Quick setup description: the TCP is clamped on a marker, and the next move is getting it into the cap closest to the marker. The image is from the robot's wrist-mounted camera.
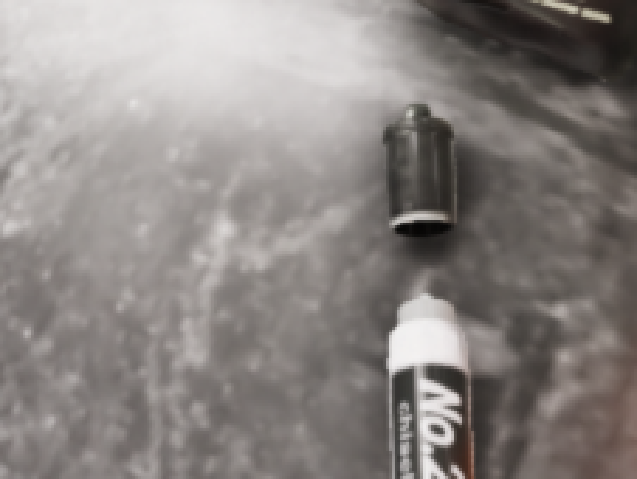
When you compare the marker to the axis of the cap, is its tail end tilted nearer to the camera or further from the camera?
Nearer
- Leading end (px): [425, 294]
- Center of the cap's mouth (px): [423, 228]
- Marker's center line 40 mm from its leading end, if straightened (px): [435, 469]
